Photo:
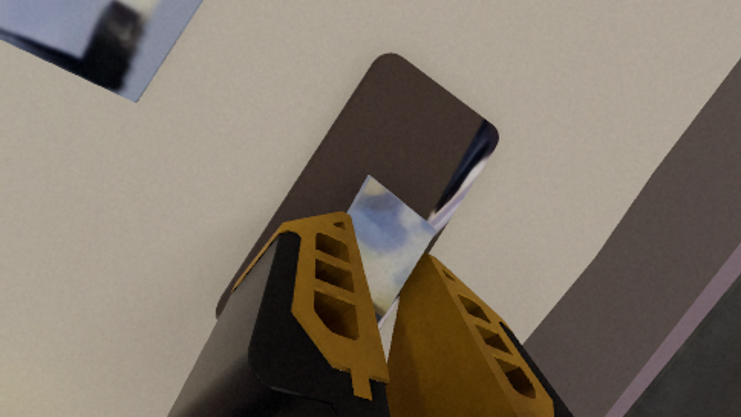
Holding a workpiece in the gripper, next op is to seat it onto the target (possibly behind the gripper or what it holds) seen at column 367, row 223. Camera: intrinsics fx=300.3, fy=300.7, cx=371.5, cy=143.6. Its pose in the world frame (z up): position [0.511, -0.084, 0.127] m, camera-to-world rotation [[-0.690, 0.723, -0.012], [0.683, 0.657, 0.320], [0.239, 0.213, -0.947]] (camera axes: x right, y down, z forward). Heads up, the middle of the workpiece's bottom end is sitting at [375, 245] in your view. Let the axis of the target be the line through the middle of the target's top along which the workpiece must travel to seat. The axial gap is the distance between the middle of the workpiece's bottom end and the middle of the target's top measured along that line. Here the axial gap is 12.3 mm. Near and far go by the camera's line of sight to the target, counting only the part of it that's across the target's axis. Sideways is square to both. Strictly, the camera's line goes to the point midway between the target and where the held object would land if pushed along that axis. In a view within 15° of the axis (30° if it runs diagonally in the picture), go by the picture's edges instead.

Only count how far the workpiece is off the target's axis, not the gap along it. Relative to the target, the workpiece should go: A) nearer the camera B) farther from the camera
A
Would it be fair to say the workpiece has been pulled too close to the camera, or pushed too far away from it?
pushed
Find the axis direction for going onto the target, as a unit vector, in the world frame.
[0.00, 0.00, -1.00]
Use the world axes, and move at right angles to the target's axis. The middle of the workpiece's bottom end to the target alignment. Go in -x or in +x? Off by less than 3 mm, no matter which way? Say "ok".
ok
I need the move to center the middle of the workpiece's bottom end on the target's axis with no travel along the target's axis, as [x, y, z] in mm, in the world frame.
[-2.3, -2.6, 0.0]
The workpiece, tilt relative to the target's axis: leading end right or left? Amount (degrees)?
Left, 1°
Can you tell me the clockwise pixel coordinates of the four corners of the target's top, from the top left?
[381, 39], [509, 134], [356, 368], [207, 323]
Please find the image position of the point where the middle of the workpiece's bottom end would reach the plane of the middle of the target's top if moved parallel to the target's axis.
[368, 230]
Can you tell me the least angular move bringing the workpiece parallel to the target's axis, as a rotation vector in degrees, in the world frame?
[-1, 2, 0]
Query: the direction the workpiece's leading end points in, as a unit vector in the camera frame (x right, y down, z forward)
[-0.25, -0.17, 0.95]
